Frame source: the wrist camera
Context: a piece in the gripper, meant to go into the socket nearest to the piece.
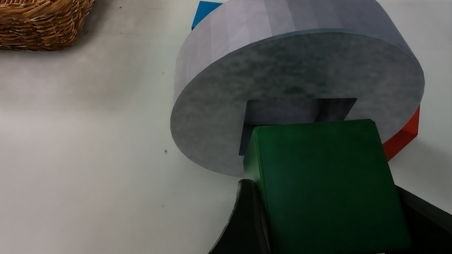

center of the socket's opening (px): (290, 130)
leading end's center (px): (298, 142)
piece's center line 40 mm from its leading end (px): (315, 230)
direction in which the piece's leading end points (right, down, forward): [-0.09, -0.92, 0.38]
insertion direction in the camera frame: [-0.06, -0.82, 0.57]
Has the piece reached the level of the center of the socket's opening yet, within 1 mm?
no
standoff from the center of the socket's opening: 13 mm
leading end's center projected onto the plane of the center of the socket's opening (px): (292, 119)
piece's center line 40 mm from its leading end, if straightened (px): (318, 227)
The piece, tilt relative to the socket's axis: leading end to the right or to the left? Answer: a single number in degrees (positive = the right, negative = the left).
2.1
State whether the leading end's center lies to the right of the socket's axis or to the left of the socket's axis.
right
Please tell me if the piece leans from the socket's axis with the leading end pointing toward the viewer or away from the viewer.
toward
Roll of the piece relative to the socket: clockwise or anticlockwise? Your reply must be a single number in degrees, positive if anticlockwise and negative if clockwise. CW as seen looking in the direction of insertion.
1.1
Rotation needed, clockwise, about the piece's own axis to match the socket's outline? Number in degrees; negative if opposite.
1.1
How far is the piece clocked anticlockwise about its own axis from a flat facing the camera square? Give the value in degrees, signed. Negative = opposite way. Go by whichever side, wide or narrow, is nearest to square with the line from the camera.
-18.9
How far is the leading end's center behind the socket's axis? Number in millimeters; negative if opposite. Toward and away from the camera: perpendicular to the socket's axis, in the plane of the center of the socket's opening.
-10
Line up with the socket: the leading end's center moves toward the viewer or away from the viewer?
away
